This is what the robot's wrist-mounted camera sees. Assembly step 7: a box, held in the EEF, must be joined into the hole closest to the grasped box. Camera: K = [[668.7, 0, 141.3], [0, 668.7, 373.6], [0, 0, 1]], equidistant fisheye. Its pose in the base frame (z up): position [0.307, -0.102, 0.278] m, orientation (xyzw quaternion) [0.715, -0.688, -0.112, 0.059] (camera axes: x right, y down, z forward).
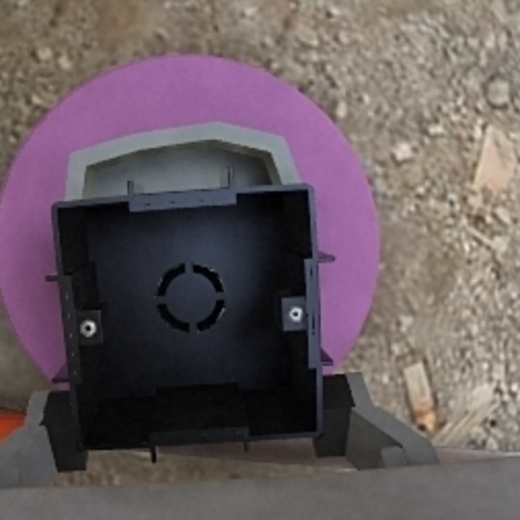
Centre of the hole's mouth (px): (185, 249)
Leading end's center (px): (190, 297)
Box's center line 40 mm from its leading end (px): (191, 318)
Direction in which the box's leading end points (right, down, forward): [0.07, -0.24, 0.97]
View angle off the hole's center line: 3 deg
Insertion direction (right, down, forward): [0.08, -0.24, 0.97]

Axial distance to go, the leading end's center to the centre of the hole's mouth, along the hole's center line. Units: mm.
Can't tell exactly when looking along the axis: roughly 18 to 42 mm. A side view would settle it.
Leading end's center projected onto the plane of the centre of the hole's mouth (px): (191, 287)

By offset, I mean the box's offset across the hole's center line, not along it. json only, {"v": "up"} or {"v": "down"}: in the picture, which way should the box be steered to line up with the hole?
{"v": "up"}

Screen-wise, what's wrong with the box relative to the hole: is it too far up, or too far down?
It's too far down on the screen.

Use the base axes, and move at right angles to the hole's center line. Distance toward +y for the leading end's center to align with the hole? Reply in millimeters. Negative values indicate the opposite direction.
+2.6

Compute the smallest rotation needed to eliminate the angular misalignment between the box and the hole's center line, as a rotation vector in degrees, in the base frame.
[-1, 0, 0]

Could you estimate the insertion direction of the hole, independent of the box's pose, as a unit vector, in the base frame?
[0.00, 0.00, -1.00]
